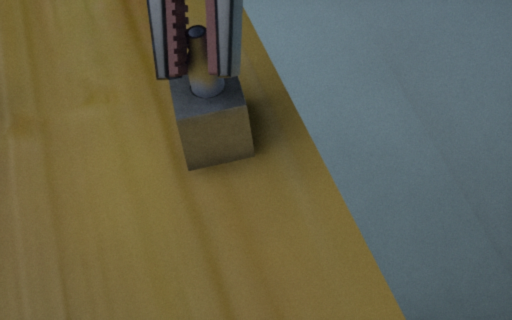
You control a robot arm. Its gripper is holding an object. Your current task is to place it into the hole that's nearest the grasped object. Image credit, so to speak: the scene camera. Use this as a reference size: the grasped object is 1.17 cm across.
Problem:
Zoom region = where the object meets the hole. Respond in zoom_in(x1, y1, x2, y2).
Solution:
zoom_in(130, 0, 260, 130)
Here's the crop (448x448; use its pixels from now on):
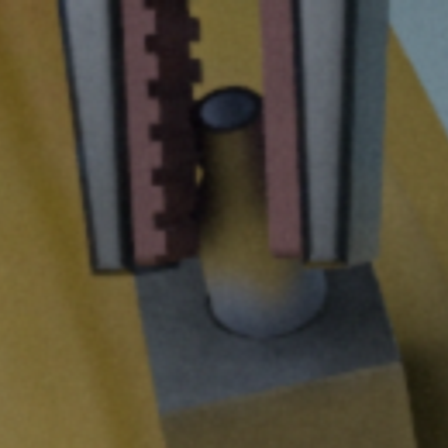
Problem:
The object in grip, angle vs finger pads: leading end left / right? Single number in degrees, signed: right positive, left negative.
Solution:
0
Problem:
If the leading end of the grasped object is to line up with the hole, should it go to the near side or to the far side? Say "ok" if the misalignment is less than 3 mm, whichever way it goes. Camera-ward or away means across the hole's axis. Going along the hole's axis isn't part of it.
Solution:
ok
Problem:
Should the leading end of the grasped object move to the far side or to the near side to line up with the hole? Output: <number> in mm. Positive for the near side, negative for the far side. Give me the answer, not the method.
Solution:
-1.7
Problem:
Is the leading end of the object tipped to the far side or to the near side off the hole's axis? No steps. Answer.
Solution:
far side
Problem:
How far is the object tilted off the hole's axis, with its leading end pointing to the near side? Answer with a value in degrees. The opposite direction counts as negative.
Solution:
-4
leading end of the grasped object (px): (269, 297)
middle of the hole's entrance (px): (271, 295)
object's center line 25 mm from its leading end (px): (227, 109)
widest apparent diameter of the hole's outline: 134 px
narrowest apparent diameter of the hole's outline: 83 px
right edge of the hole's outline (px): (336, 282)
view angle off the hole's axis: 51 degrees
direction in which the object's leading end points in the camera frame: [0.12, 0.65, 0.75]
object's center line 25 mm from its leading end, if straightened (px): (229, 96)
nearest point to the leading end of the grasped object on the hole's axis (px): (269, 287)
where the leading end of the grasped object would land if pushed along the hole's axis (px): (271, 305)
